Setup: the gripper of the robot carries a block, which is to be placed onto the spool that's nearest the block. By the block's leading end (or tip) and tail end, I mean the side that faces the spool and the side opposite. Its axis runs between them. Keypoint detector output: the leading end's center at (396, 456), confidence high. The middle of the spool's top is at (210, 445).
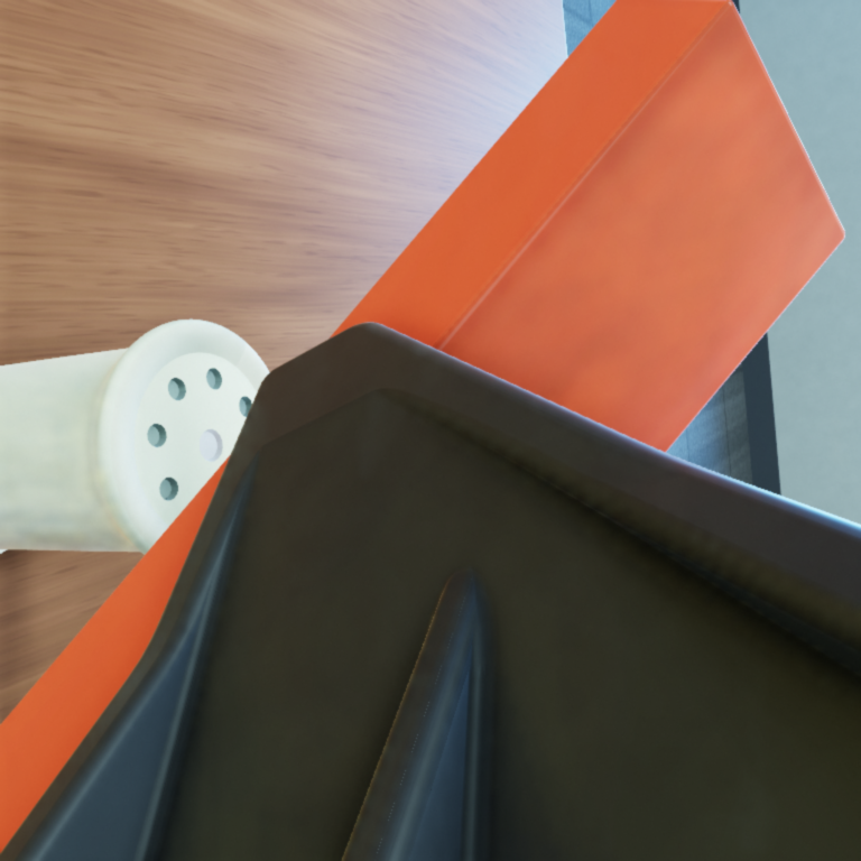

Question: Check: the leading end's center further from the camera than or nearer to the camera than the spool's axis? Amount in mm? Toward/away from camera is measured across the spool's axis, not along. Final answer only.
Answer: 4.7 mm nearer
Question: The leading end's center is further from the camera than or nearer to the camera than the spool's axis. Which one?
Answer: Nearer
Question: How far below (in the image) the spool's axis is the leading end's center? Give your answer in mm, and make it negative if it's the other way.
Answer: +2.2
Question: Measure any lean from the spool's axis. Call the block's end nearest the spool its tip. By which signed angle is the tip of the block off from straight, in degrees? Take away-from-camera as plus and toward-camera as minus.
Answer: +28°
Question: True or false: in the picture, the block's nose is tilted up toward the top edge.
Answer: True
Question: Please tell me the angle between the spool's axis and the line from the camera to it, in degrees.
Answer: 45
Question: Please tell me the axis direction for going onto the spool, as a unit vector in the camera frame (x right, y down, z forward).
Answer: [-0.85, 0.05, 0.52]
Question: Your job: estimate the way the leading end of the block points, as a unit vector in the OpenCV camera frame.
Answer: [-0.48, -0.38, 0.79]
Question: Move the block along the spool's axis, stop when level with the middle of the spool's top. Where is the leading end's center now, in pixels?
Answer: (181, 466)
